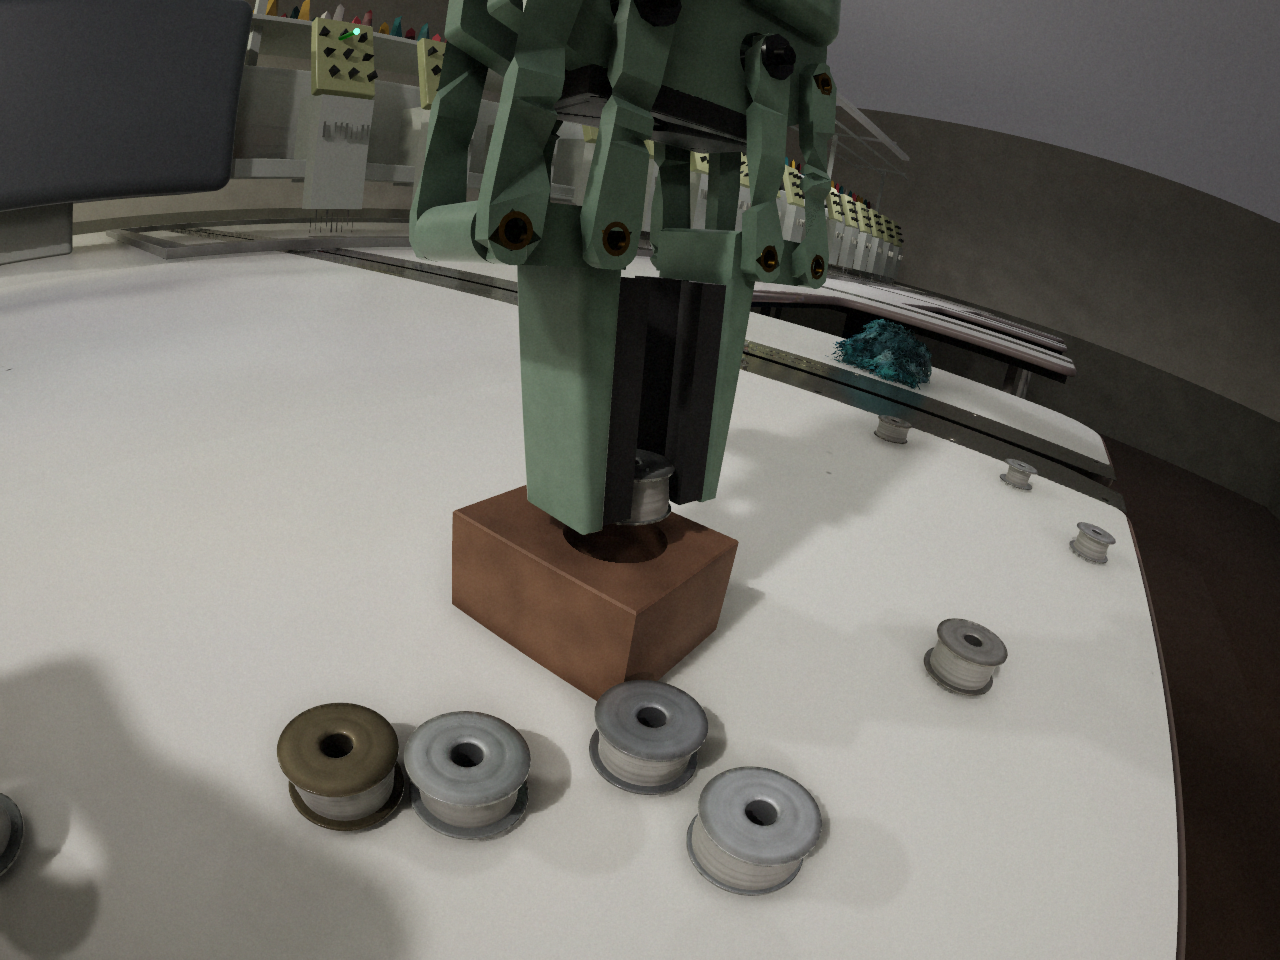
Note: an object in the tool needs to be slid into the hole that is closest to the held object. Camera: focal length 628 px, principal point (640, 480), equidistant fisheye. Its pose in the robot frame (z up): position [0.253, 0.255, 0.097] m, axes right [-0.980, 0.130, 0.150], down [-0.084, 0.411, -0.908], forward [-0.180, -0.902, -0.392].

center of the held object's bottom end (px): (623, 508)
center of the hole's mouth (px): (615, 535)
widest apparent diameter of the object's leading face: 95 px
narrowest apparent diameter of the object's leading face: 37 px
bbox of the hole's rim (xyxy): [562, 510, 667, 563]
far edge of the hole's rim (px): (619, 512)
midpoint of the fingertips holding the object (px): (625, 487)
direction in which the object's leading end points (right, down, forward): [-0.09, 0.94, 0.34]
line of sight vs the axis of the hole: 62°
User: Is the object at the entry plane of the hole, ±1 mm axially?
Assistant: no
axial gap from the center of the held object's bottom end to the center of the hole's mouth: 6.3 mm
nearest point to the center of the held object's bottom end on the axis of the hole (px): (619, 511)
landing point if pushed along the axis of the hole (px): (619, 532)
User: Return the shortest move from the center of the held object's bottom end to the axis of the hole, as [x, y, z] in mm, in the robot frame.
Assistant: [1.1, 1.7, 0.0]
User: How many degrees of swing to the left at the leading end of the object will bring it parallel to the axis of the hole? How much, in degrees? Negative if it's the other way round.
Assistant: +4
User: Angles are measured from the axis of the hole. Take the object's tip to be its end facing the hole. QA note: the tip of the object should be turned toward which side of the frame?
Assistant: Left
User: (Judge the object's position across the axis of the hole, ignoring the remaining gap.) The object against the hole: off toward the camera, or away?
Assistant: away
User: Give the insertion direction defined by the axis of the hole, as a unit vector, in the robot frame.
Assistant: [0.00, 0.00, -1.00]
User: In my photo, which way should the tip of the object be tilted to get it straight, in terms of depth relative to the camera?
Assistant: Away from the camera
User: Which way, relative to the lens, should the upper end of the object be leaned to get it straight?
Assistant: Toward the lens
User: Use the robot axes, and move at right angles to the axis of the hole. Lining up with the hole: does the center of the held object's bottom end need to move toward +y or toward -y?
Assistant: +y
